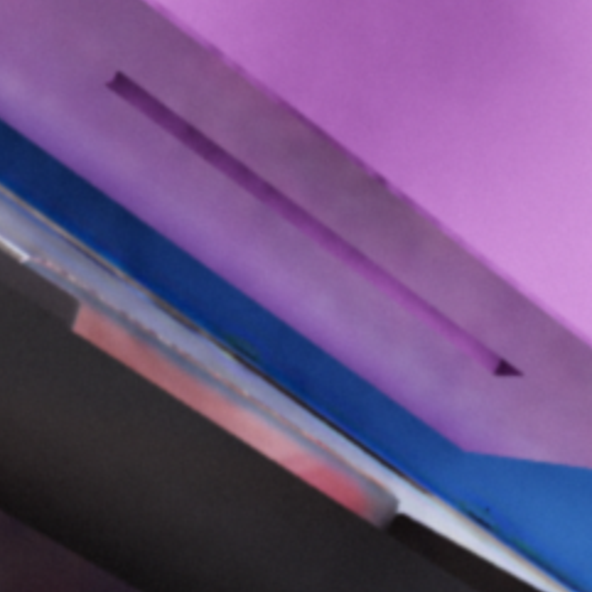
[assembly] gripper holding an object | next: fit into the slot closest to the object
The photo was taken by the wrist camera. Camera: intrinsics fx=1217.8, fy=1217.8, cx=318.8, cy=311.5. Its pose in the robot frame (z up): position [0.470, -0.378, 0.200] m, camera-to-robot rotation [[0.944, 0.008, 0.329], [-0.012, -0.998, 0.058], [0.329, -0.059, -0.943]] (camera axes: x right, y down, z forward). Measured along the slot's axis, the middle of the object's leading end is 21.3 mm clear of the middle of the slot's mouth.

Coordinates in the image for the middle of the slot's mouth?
(321, 234)
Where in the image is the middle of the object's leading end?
(224, 380)
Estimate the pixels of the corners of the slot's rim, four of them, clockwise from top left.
(117, 69), (525, 375), (495, 375), (104, 84)
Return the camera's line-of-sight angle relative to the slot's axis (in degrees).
73
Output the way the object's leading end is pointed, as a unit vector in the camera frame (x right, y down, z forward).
[0.50, -0.84, 0.22]
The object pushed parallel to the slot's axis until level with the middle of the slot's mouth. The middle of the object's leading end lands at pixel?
(311, 245)
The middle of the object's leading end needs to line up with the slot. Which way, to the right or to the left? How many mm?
0.4 mm right
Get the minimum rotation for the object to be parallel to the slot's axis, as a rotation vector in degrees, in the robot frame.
[0, 0, -1]
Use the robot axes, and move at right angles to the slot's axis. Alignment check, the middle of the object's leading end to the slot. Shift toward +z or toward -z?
+z
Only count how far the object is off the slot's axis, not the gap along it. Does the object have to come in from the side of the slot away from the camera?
Yes
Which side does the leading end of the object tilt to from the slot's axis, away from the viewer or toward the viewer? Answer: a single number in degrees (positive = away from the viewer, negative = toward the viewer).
-1
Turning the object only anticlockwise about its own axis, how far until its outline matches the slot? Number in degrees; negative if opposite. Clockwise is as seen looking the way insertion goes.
+2
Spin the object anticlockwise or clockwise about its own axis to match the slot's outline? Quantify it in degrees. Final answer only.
2 degrees anticlockwise
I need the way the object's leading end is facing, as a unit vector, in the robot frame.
[0.54, 0.84, 0.00]
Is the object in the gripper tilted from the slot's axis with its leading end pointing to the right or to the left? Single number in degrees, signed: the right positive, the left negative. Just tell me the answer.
-1
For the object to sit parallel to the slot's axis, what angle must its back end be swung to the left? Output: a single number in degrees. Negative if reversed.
+1
